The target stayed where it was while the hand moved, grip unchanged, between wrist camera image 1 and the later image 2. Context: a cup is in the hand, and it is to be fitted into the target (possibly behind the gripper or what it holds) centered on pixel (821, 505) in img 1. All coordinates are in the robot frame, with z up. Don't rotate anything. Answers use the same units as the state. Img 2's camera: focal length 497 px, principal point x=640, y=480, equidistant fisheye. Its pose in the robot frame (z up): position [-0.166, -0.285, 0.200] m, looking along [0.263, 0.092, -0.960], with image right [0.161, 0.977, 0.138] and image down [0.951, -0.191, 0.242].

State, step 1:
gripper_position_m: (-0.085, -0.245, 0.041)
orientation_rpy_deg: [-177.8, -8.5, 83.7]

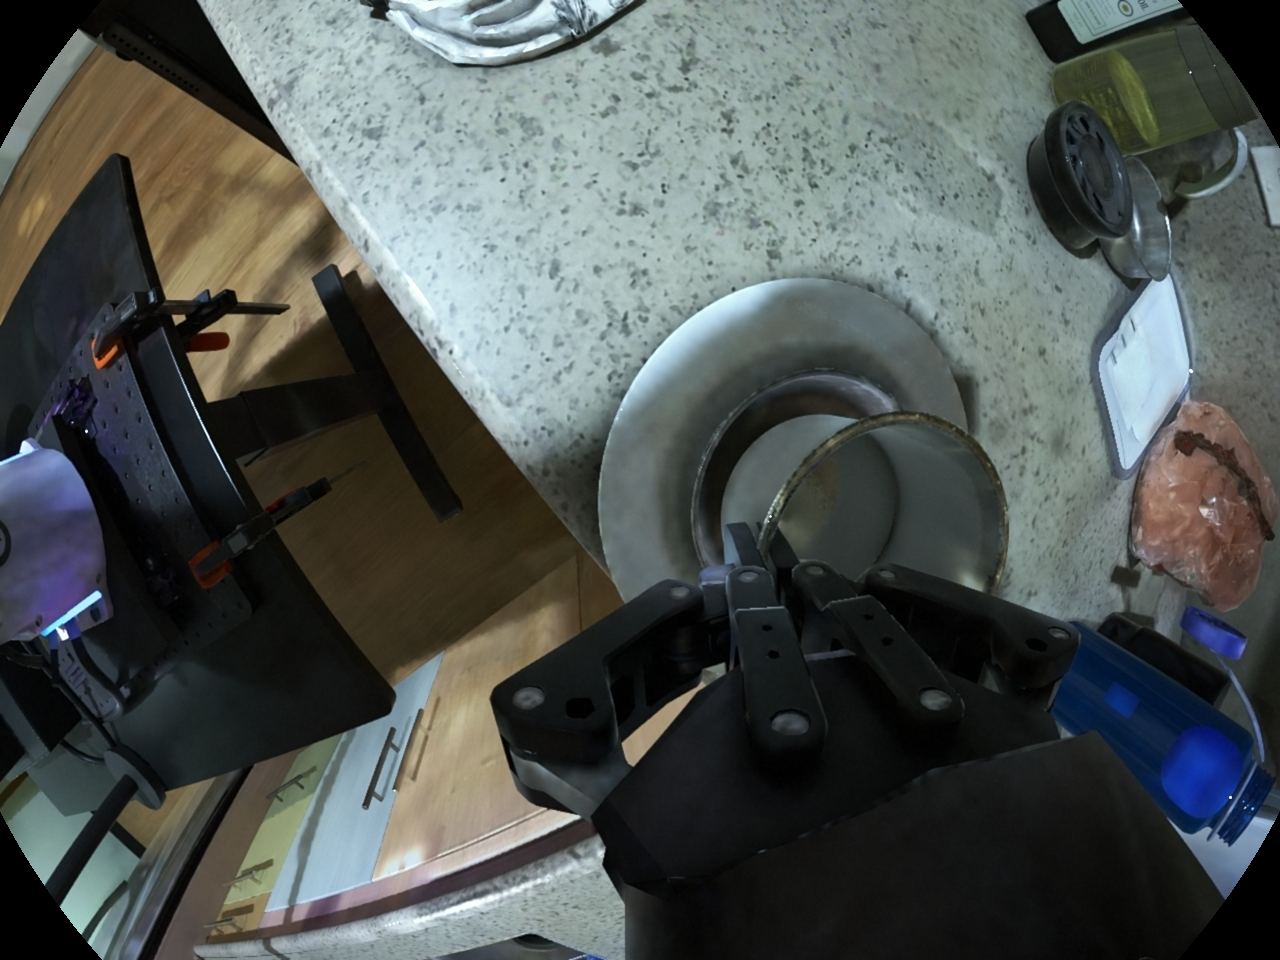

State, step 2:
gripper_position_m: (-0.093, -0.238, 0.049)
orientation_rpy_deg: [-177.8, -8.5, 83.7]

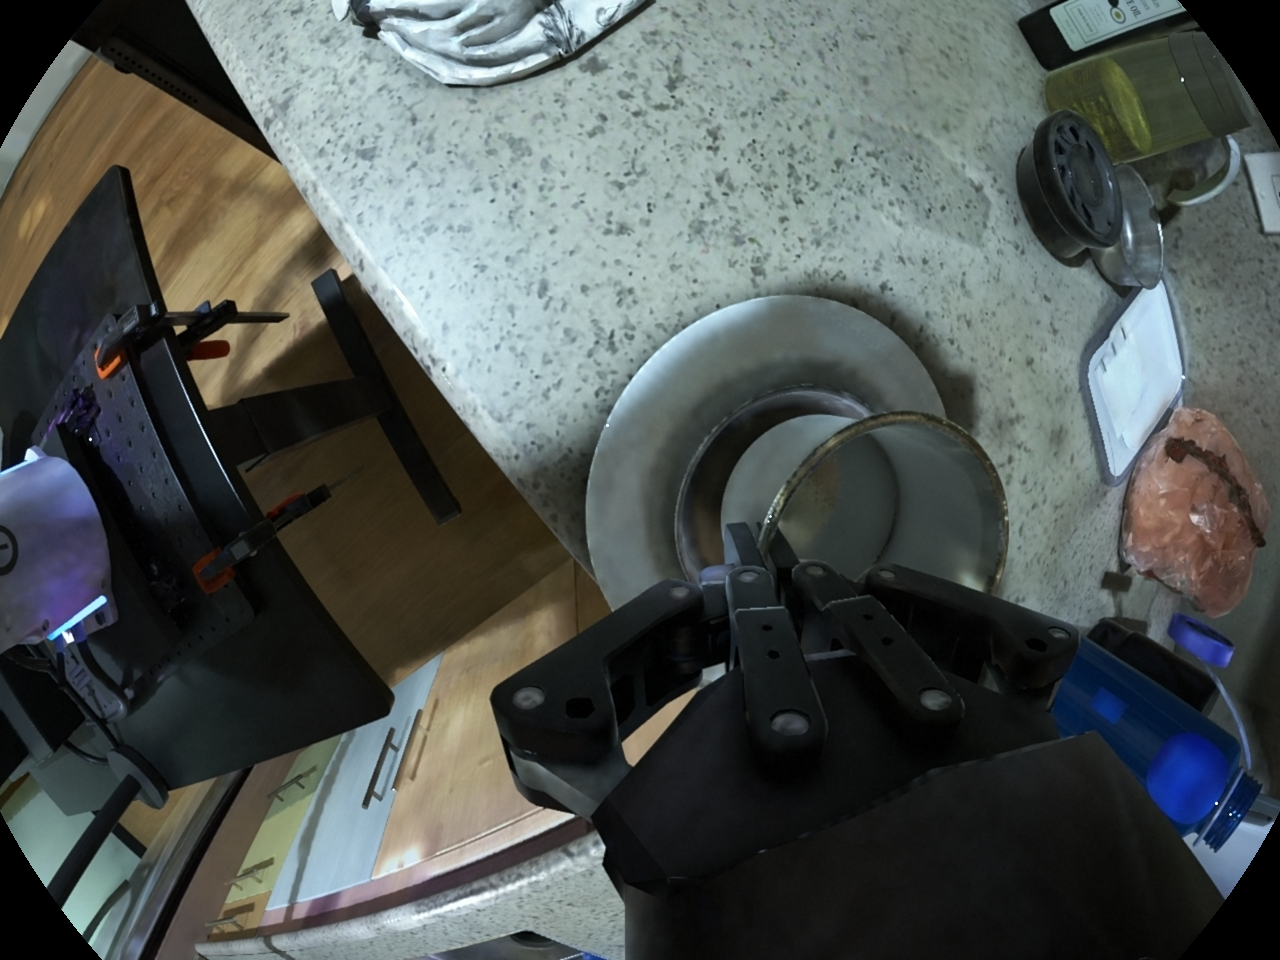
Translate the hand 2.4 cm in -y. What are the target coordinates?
(-0.093, -0.262, 0.049)
